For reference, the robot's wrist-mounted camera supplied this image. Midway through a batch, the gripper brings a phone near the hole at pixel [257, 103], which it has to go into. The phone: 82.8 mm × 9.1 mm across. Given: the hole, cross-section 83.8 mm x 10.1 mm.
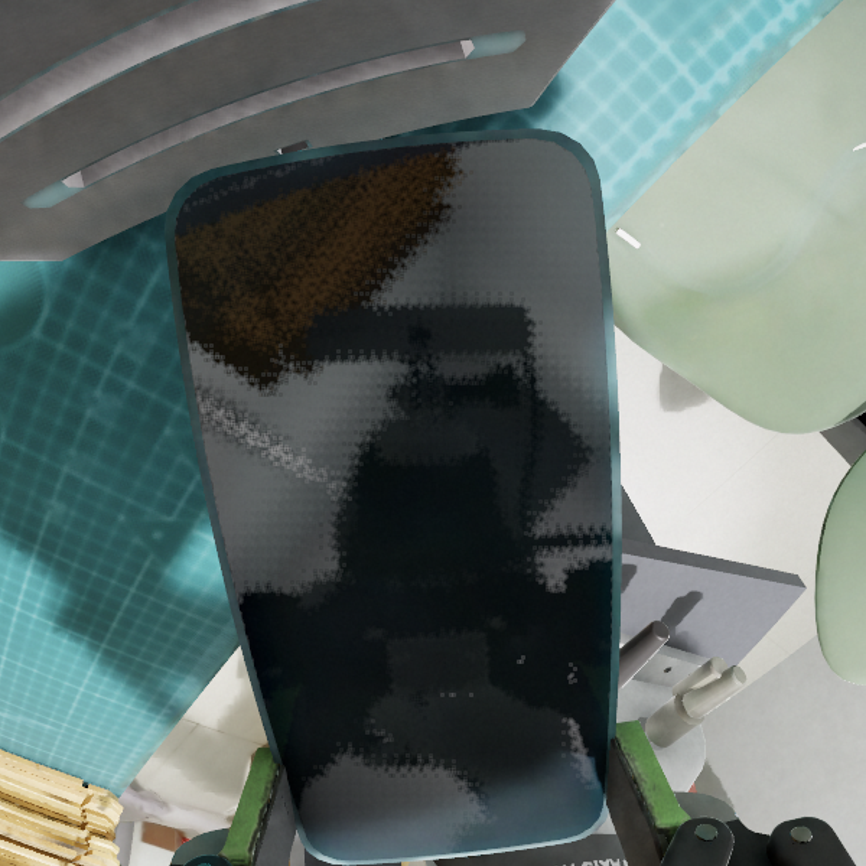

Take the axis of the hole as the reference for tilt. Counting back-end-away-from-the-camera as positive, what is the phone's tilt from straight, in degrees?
-3 degrees
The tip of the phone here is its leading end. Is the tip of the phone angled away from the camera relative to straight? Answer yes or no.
yes
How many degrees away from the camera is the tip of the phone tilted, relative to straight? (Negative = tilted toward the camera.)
3°
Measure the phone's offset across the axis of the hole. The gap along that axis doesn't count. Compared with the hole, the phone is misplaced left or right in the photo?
Right
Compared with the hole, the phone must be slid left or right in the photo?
Left
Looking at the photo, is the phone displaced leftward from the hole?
No
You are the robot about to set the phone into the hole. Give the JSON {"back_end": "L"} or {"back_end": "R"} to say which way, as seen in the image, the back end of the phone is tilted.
{"back_end": "L"}
